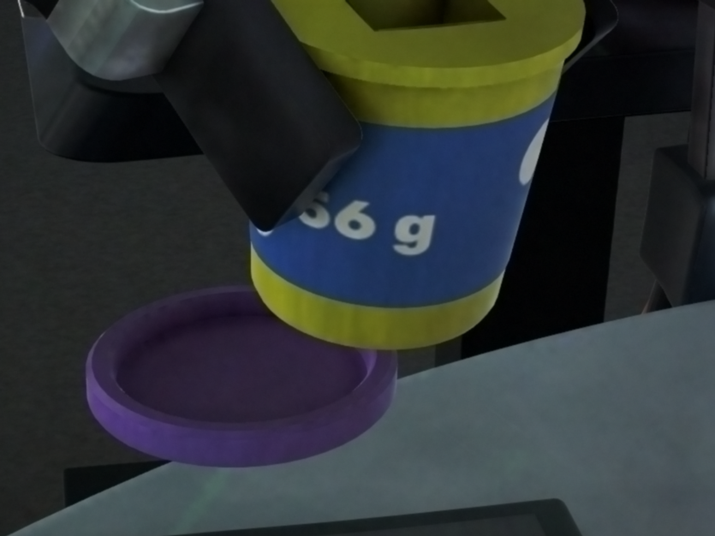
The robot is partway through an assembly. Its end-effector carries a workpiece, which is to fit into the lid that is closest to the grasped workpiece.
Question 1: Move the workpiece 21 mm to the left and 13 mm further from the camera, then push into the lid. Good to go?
No. Tilt the workpiece's rear end 4.3° to the left and 5.2° further from the camera, pivoting on its lower end. Then make that move, and slide it straight in.
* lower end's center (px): (374, 282)
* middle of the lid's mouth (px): (240, 352)
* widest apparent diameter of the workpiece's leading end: 247 px
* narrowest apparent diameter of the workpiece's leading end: 130 px
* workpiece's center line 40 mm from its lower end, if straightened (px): (374, 28)
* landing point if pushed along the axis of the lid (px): (373, 389)
